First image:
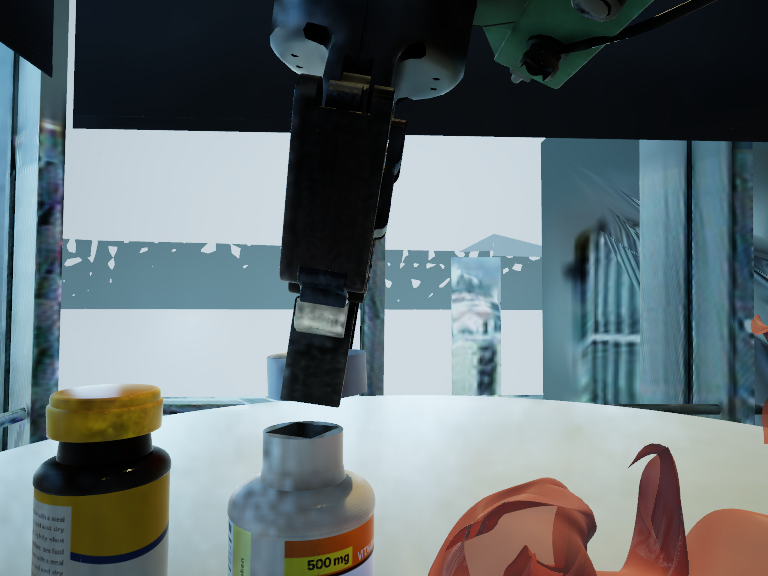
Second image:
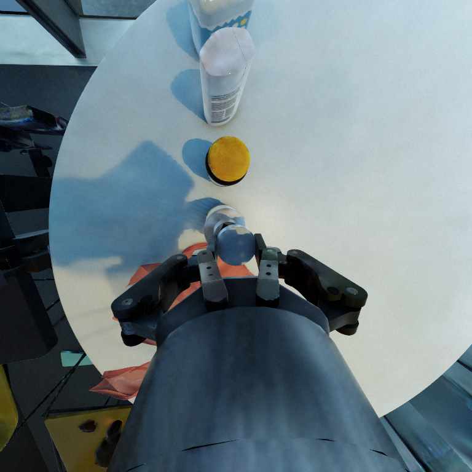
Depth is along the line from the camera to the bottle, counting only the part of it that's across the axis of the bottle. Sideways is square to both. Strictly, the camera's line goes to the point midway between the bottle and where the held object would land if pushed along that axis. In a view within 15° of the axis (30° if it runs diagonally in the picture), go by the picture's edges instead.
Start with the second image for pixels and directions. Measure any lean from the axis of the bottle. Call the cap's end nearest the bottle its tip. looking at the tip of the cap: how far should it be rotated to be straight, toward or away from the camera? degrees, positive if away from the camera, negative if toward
-3°
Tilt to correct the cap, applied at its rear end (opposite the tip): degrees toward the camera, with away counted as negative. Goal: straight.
-3°
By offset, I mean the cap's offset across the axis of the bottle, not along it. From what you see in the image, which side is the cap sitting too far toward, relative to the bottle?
The right
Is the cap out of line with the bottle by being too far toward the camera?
No
